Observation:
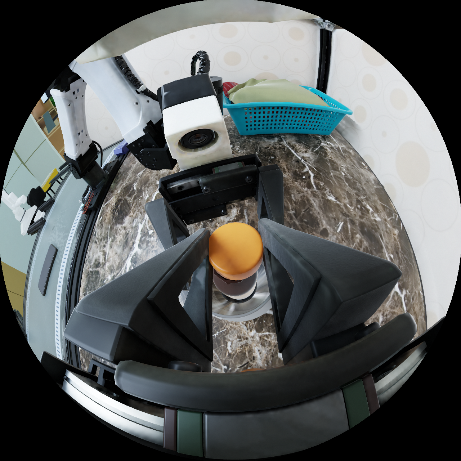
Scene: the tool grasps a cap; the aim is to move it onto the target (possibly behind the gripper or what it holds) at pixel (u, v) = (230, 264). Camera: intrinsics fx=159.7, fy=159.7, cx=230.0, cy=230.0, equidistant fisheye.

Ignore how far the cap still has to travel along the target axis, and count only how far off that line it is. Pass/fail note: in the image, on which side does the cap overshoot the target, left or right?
Right
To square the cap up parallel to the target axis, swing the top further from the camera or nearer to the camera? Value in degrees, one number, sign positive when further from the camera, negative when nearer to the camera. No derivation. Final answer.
-4
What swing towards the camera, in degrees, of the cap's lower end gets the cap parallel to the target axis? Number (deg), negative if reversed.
-4
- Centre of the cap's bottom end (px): (236, 255)
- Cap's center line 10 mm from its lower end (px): (234, 248)
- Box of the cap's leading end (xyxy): [211, 232, 262, 280]
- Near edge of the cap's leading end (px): (245, 278)
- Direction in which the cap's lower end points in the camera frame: [0.14, 0.52, 0.84]
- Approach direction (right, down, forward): [0.11, 0.46, 0.88]
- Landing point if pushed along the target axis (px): (238, 262)
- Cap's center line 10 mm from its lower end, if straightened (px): (235, 249)
